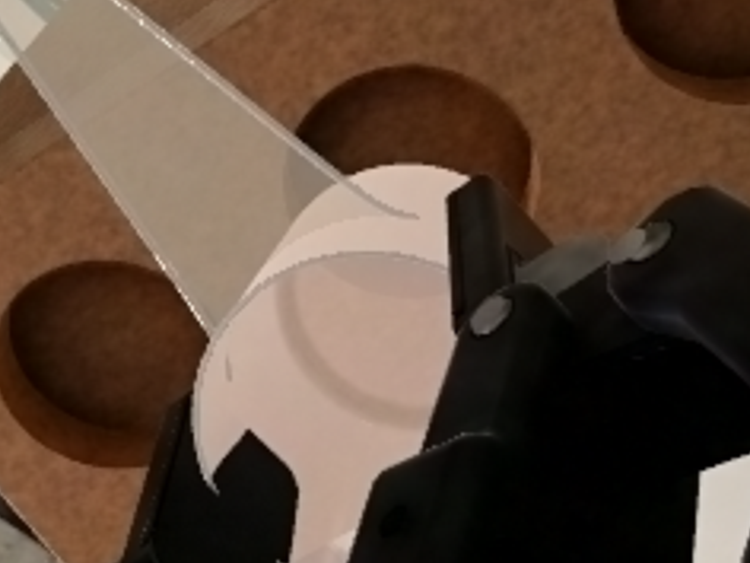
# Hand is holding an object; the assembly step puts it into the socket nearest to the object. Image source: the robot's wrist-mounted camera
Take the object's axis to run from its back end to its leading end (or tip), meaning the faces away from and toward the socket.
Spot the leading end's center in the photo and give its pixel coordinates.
[413, 293]
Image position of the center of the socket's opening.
[410, 184]
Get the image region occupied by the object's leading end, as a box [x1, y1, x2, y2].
[281, 163, 550, 419]
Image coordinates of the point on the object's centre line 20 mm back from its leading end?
[400, 344]
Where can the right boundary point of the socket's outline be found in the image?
[539, 180]
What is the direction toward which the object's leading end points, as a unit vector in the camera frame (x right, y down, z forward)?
[0.18, -0.19, 0.97]
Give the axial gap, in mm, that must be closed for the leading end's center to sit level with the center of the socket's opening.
36.0 mm
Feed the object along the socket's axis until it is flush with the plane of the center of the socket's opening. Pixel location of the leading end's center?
[409, 196]
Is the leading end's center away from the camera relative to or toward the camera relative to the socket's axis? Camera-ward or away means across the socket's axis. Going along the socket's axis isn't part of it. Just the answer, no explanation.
away
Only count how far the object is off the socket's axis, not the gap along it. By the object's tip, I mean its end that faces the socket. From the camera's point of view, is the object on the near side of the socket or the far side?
The far side.
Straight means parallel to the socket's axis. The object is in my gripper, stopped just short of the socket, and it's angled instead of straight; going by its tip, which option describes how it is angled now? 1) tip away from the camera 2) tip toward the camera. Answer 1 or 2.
1
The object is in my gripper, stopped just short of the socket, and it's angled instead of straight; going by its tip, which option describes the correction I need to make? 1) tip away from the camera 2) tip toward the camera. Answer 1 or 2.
2
